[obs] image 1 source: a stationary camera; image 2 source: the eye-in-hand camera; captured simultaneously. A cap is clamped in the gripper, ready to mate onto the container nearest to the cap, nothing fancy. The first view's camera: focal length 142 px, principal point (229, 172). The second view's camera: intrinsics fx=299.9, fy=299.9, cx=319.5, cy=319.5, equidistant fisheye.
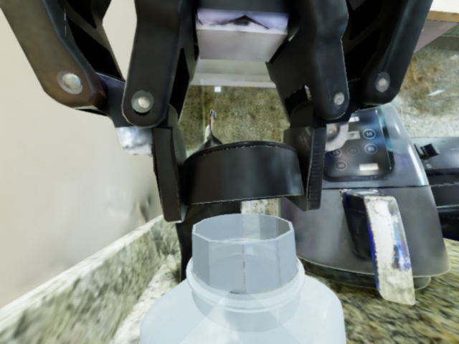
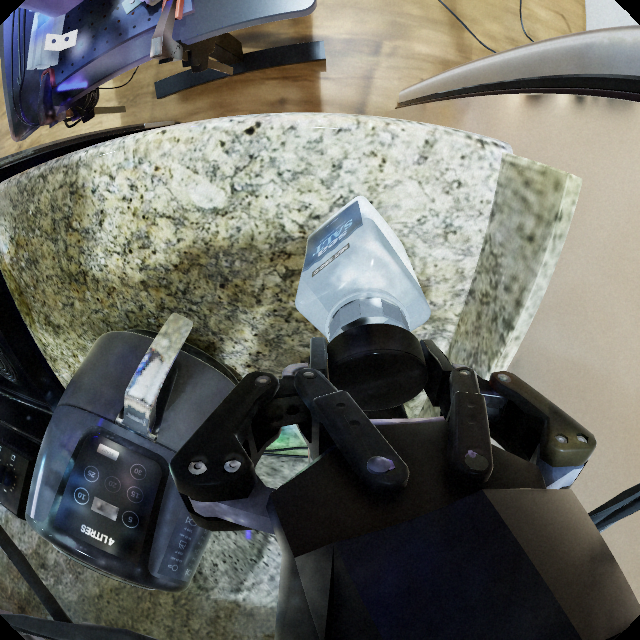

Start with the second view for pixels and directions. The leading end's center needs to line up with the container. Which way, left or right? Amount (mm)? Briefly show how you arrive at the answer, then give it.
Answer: Leading end at (373, 357), container at (370, 348)
Gap along the axis ≈ 11.9 mm
Pushed straight on, it lands at (371, 343)
Its miss has a component of 0.8 px right
Scale that way ≈ 1.71 px/mm
Offset = 0.8 / 1.71 = 0.5 mm
Final answer: 0.5 mm left
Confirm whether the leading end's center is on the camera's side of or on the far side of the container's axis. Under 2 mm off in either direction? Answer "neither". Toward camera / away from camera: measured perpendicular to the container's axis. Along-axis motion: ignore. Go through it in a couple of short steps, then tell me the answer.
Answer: The second view: leading end at (373, 357), container at (370, 348)
The first view: leading end at (242, 200), container at (241, 223)
Let g be the gap along the axis, d the offset away from the second view's camera, and s the offset to the right in the second view
s ≈ 0.5 mm
In the second view it looks 5.3 mm out along the axis: 0.68 g + 0.73 d = 5.3
In the first view it looks 10.5 mm out along the axis: 0.96 g + 0.24 d - 0.1 s = 10.5
Solving: g = 12.0 mm, d = -3.9 mm
Final answer: Camera's side
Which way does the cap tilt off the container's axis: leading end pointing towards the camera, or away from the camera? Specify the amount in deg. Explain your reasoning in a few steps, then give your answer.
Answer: Leading end at (373, 357)
10 mm back along its center line: (374, 372)
If it were straight, that would be at (374, 370)
The difference has a component of 1.8 px away from the camera
At about 1.28 px/mm, that's 1.8 / 1.28 = 1.4 mm
Its back end leans asin(1.4 / 10) = 8° that way, so its leading end points towards the camera
Final answer: 8 degrees towards
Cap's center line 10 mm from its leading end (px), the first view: (240, 180)
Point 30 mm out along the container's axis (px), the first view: (238, 165)
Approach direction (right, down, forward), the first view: [0.04, 1.00, -0.08]
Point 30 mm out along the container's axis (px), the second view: (375, 387)
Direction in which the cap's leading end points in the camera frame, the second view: [0.02, -0.71, 0.70]
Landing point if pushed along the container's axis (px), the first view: (243, 225)
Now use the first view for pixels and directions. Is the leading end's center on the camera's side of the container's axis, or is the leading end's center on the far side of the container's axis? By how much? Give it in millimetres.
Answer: 3.7 mm to the camera's side
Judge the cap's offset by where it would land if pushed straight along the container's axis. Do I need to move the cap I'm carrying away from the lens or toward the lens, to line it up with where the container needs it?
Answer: I need to move it away from the lens.
